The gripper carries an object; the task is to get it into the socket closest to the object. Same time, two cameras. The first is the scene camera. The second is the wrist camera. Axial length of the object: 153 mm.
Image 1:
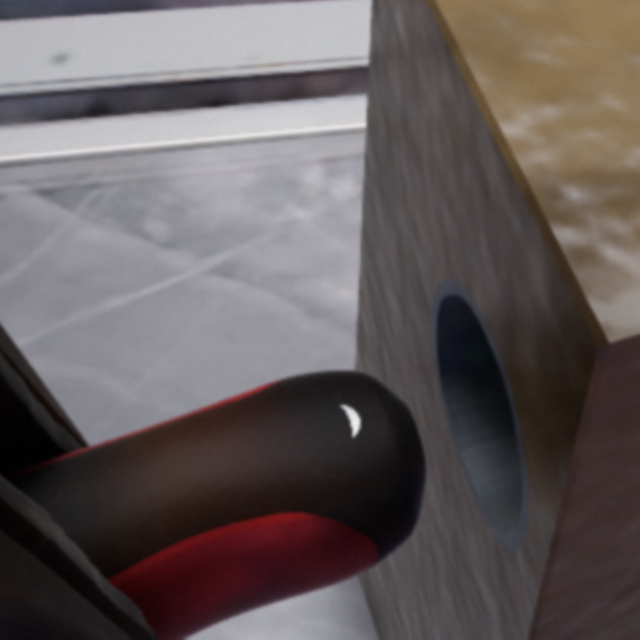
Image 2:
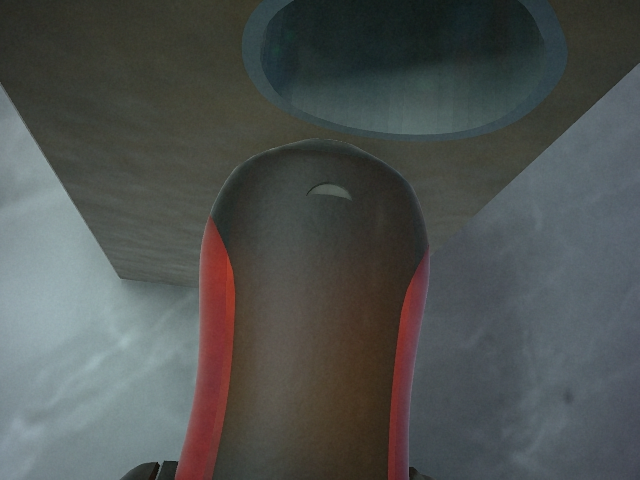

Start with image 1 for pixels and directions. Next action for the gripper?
Tilt the object's back end 3 deg toward the top of the picture and 5 deg nearer to the camera, pivoting on its leading end. Move the object 10.3 mm nearer to the camera. Then push it straight in.
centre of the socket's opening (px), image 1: (477,411)
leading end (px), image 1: (415,439)
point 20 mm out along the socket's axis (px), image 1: (262,478)
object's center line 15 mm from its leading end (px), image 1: (263,496)
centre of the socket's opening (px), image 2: (400,69)
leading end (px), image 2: (326,154)
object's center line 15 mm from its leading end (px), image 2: (309,317)
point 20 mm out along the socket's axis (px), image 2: (384,311)
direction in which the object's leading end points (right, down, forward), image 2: [0.10, -0.97, 0.21]
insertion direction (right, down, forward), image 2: [0.10, -0.95, 0.31]
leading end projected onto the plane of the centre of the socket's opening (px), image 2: (330,115)
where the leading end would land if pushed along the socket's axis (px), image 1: (454,427)
